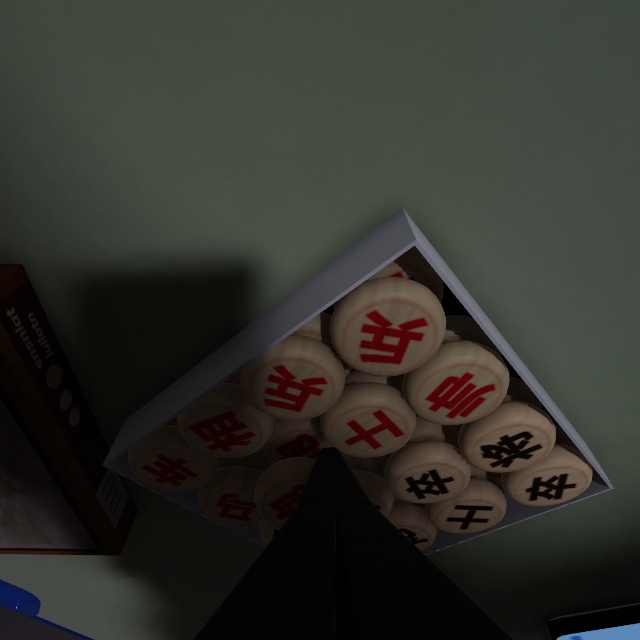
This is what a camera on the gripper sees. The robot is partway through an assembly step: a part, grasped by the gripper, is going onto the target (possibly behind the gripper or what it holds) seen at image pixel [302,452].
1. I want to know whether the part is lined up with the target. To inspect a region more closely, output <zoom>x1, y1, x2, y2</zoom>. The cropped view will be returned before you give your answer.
<zoom>240, 400, 370, 530</zoom>
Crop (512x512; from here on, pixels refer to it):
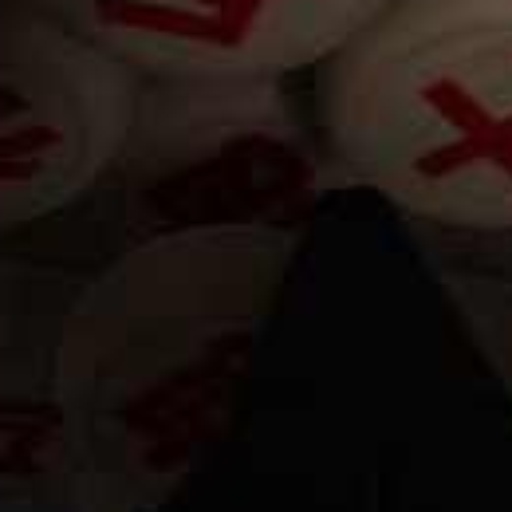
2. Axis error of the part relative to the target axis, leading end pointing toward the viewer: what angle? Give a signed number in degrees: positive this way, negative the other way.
-11
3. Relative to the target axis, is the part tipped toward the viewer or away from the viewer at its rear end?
Toward
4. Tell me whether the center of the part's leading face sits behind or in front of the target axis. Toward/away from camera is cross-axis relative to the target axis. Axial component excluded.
Behind
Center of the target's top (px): (246, 206)
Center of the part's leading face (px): (236, 335)
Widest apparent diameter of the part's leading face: 322 px
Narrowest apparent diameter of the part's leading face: 235 px
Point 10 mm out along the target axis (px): (240, 318)
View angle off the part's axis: 47 deg
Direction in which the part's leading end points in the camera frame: [-0.01, -0.43, 0.90]
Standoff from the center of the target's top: 0.88 cm
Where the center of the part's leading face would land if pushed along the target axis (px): (241, 237)
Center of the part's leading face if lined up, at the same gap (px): (241, 304)
